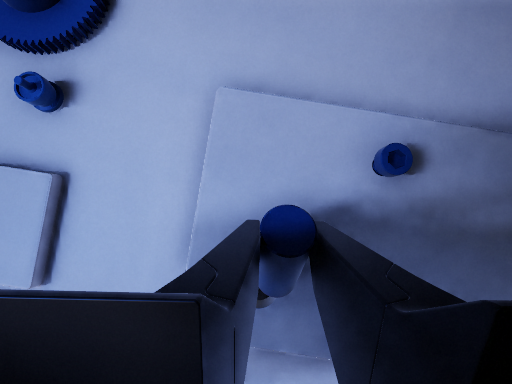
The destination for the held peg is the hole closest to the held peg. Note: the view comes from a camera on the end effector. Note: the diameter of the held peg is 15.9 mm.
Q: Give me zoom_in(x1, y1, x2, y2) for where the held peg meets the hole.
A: zoom_in(150, 174, 360, 384)
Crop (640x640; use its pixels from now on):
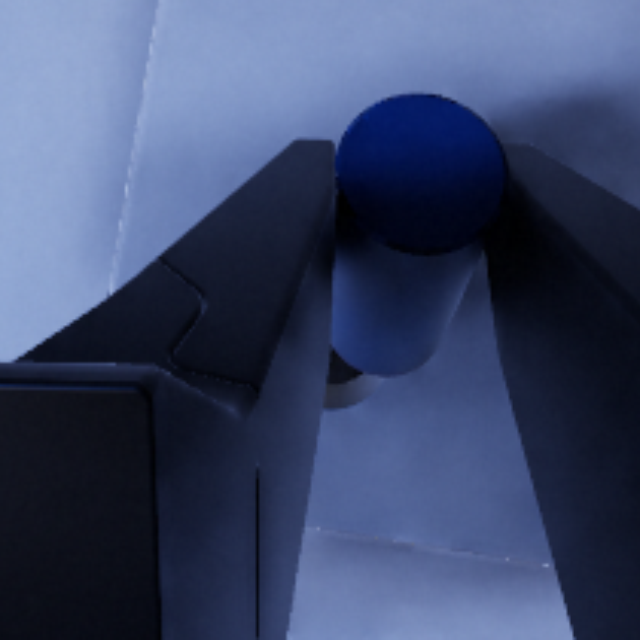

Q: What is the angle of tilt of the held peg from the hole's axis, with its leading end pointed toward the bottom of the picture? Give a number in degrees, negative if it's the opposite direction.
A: +25

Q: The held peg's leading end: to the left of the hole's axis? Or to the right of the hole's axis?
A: right

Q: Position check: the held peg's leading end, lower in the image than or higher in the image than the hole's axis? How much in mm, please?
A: higher, 5.1 mm

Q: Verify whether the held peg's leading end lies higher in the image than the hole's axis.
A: yes

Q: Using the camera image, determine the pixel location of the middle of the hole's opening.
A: (330, 346)

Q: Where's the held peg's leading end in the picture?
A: (384, 315)

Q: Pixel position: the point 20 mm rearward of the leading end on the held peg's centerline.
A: (396, 268)

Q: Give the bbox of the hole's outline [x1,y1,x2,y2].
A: [268, 282, 393, 409]

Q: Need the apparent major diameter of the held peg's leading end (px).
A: 124 px

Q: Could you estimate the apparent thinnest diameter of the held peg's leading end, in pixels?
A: 119 px

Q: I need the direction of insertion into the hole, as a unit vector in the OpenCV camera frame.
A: [-0.01, 0.06, 1.00]

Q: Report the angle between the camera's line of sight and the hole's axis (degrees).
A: 11°

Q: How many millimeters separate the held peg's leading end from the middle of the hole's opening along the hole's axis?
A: Unclear when looking along the axis: probably 0 to 9 mm. A side view would settle it.

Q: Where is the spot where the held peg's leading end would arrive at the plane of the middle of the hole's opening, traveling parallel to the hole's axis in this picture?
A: (381, 307)

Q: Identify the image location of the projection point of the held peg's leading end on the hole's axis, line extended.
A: (331, 355)

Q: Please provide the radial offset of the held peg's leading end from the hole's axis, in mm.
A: 8.5 mm

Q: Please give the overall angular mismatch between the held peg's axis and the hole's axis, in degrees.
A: 25°
